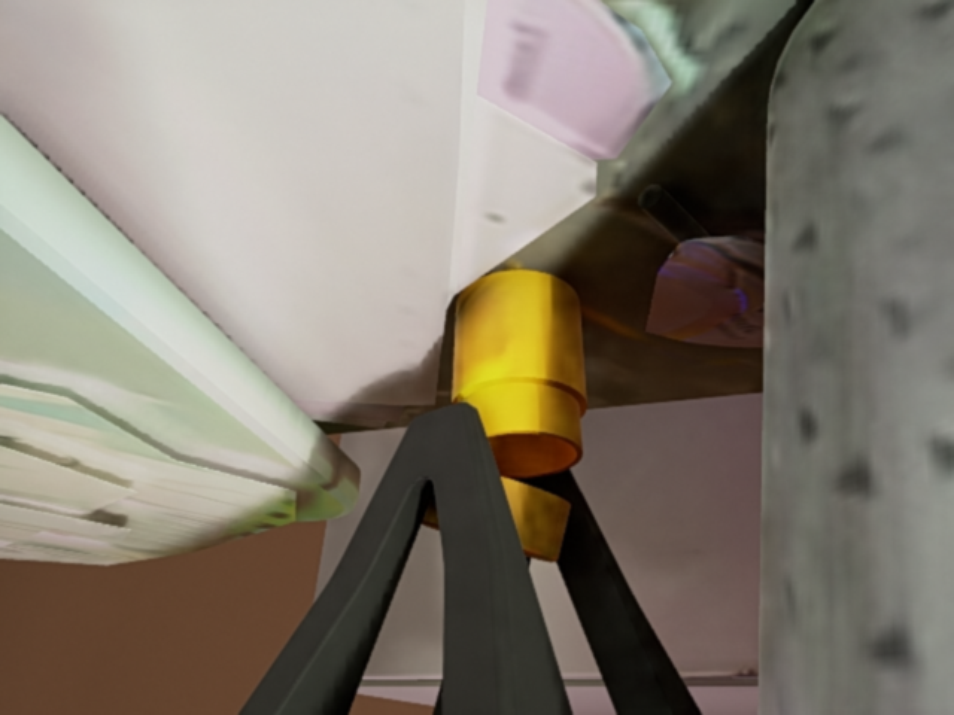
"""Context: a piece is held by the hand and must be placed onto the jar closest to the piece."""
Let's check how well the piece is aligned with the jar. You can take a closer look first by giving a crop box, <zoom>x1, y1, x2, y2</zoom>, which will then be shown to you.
<zoom>390, 340, 700, 650</zoom>
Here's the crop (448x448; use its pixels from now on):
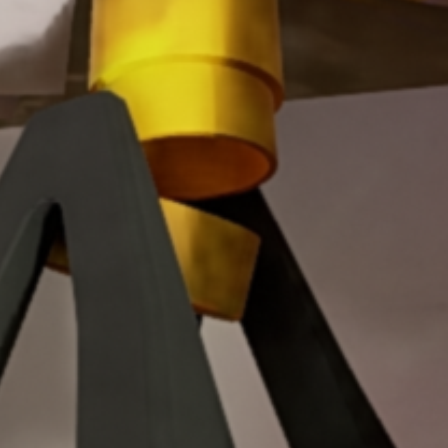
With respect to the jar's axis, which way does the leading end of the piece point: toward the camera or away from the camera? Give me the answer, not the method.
toward
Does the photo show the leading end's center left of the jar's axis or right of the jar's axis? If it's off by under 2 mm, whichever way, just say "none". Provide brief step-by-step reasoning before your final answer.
Leading end at [158, 211], jar at [186, 168]
Gap along the axis ≈ 4.8 mm
Pushed straight on, it lands at [158, 178]
Its miss has a component of 28.2 px left
Scale that way ≈ 7.29 px/mm
Offset = 28.2 / 7.29 = 3.9 mm
=> left
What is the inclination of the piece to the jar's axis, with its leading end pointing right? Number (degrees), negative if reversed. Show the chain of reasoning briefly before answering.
Leading end at [158, 211]
10 mm back along its center line: [138, 284]
If it were straight, that would be at [158, 285]
The difference has a component of 20.0 px left
At about 7.56 px/mm, that's 20.0 / 7.56 = 2.6 mm
Its tail end leans asin(2.6 / 10) = 15° that way, so its leading end points right
=> +15
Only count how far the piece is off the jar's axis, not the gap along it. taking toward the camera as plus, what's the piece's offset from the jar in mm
-3.8 mm
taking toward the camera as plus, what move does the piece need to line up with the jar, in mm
+3.8 mm
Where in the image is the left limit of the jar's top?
[95, 168]
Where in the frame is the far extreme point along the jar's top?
[185, 199]
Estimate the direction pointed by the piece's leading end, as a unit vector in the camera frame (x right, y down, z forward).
[0.27, -0.92, 0.29]
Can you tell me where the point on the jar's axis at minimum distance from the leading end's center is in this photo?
[186, 202]
